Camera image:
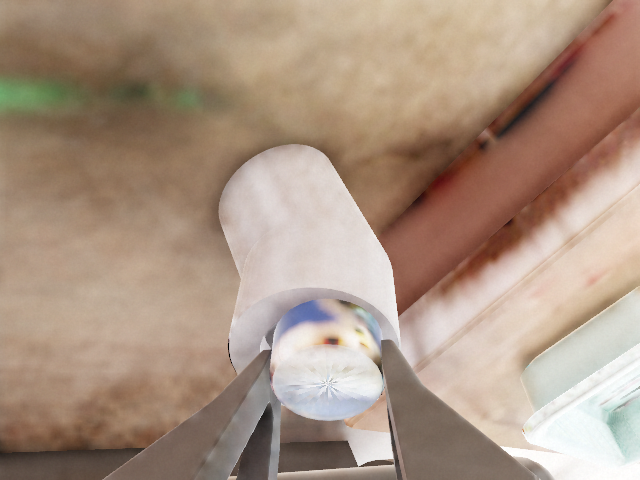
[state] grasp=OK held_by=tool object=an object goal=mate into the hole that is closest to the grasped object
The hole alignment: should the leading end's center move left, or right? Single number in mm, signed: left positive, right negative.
4
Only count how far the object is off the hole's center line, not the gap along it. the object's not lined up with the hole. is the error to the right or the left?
to the right
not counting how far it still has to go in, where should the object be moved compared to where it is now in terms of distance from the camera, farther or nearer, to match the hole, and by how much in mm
farther, 7 mm
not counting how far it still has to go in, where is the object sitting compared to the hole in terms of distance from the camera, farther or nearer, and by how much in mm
nearer, 7 mm
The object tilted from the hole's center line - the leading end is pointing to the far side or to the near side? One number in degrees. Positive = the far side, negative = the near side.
0.0
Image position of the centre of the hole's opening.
[314, 353]
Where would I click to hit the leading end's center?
[328, 340]
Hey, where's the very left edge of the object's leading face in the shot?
[273, 338]
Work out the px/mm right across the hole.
3.5
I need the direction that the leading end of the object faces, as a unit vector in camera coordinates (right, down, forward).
[0.02, -0.56, 0.83]
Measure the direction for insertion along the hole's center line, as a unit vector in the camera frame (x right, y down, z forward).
[0.03, -0.56, 0.83]
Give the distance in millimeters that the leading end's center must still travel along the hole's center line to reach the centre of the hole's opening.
2 mm
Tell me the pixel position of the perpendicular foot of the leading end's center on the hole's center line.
[313, 359]
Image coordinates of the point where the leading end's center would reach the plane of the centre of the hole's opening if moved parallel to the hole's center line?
[328, 335]
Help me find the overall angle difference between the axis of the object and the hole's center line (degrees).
0.2
